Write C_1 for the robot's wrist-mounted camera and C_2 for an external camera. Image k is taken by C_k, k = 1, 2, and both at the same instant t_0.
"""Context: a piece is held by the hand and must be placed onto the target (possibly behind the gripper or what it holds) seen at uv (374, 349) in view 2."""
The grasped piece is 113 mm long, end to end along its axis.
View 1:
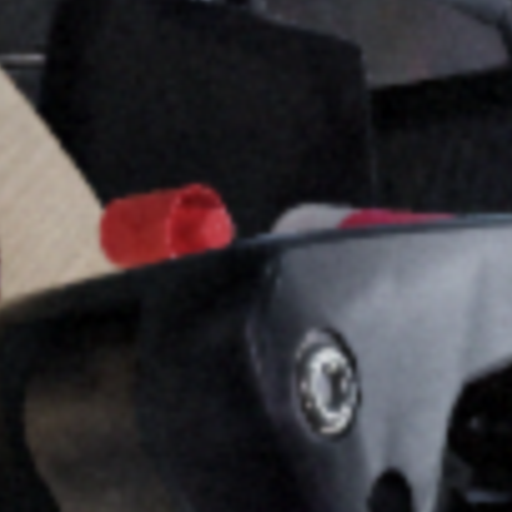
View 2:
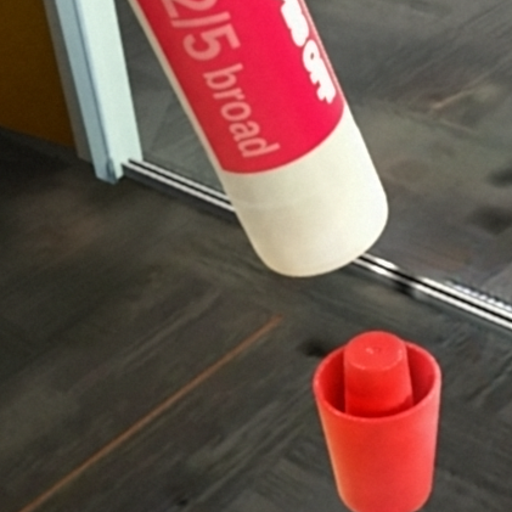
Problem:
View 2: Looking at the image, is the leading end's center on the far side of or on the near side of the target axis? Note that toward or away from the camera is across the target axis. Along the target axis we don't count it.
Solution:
near side
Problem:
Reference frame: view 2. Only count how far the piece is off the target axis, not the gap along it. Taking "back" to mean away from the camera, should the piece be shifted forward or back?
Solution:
back
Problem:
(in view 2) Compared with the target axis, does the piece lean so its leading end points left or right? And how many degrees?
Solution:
right, 15°
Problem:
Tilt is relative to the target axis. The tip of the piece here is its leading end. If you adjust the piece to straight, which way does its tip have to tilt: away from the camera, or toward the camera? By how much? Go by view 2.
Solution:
Toward the camera, 7 degrees
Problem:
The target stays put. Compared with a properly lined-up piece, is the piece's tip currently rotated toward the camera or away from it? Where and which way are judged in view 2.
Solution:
The tip is rotated 7° away from the camera.
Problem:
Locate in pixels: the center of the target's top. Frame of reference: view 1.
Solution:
(219, 230)
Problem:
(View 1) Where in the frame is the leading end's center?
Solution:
(303, 253)
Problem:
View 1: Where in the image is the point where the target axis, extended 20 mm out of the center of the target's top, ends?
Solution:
(298, 226)
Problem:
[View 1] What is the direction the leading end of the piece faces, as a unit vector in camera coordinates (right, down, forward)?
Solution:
[-0.68, -0.10, 0.72]
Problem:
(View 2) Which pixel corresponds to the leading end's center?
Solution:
(323, 228)
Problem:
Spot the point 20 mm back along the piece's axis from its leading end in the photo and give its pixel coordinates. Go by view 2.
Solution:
(267, 108)
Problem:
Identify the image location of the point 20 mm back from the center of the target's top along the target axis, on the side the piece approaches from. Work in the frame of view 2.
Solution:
(366, 235)
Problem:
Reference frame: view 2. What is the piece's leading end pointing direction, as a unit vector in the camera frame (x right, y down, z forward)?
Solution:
[0.32, 0.70, 0.63]
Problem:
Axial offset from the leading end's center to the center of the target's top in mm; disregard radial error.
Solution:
26 mm
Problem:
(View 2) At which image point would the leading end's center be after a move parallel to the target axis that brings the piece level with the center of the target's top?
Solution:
(337, 378)
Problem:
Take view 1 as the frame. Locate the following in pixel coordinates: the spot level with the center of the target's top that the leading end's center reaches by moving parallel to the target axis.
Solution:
(200, 257)
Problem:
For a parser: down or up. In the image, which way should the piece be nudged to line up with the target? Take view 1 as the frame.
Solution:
up
